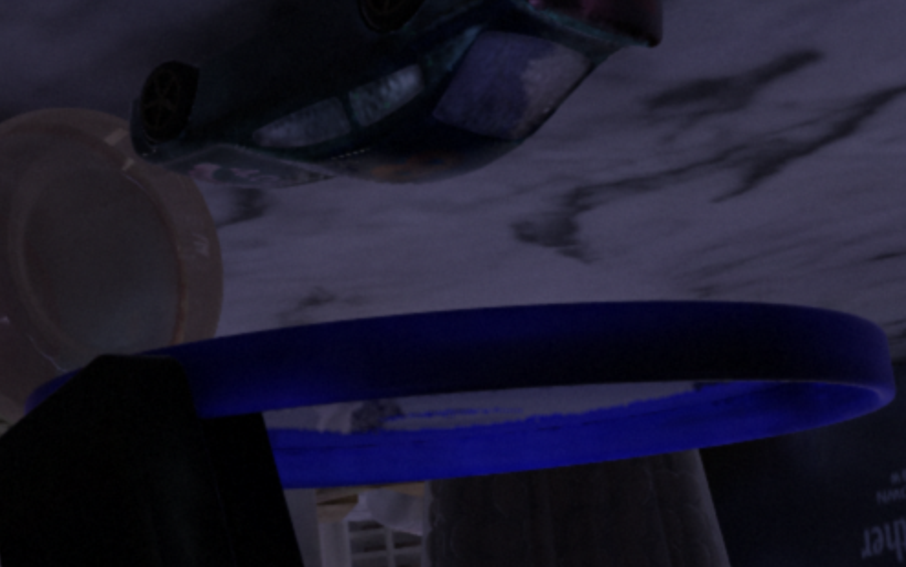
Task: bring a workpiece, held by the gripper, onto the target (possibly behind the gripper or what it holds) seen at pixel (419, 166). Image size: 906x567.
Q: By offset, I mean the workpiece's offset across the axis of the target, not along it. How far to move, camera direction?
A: 1.5 mm away from the camera.
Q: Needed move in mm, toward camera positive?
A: -1.5 mm
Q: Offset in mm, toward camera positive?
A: 1.5 mm
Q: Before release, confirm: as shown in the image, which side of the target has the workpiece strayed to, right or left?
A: Right
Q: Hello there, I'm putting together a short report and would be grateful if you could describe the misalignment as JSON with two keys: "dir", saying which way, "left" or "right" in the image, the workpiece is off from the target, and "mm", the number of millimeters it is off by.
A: {"dir": "right", "mm": 0.7}
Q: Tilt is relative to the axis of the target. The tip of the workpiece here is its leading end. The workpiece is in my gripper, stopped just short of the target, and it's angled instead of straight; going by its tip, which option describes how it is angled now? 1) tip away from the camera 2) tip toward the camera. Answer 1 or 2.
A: 2
